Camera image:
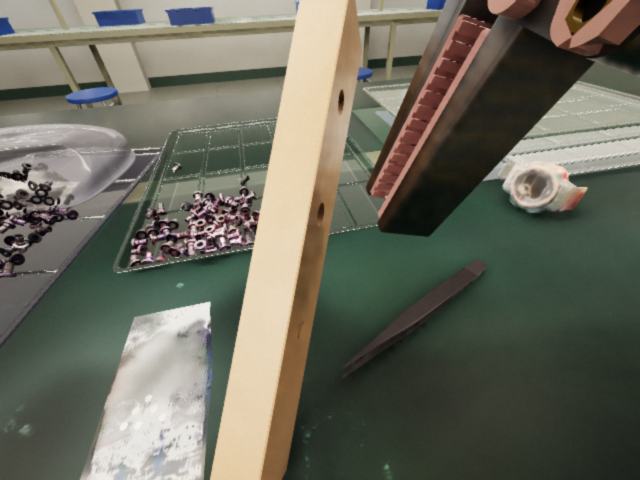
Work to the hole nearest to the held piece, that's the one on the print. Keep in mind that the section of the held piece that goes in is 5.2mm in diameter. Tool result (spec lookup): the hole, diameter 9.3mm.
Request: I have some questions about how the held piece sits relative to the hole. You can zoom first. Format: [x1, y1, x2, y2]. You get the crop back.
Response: [290, 130, 400, 240]
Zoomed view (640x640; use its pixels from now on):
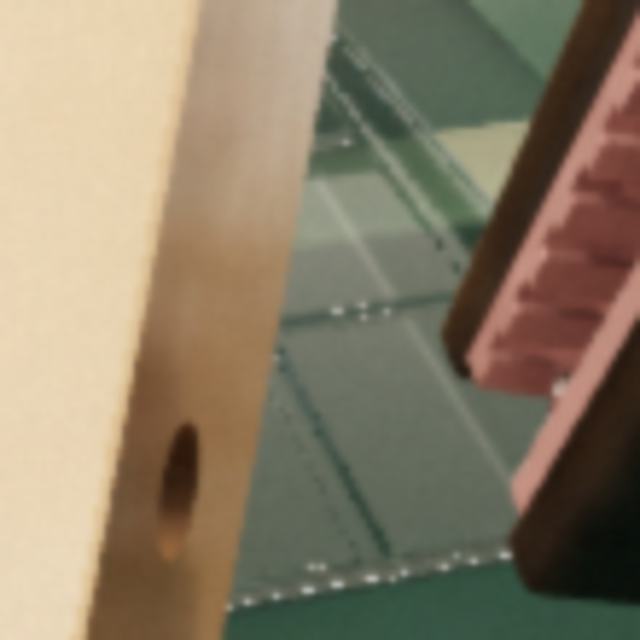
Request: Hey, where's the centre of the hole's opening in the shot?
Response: [179, 491]
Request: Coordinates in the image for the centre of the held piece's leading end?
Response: [549, 413]
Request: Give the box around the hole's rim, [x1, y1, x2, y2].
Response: [157, 420, 199, 562]
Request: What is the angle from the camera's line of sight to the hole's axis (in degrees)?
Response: 75
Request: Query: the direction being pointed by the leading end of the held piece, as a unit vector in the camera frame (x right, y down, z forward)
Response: [-0.96, -0.17, 0.21]
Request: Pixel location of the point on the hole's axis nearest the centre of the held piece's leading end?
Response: [523, 544]
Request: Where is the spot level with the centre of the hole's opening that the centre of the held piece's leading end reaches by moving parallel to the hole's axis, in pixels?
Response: [214, 368]
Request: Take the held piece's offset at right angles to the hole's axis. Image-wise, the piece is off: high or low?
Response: High
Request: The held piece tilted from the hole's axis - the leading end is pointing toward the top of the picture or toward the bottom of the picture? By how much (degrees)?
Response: 0°
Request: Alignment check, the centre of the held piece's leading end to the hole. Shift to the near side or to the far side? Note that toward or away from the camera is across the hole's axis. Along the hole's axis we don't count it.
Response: Near side
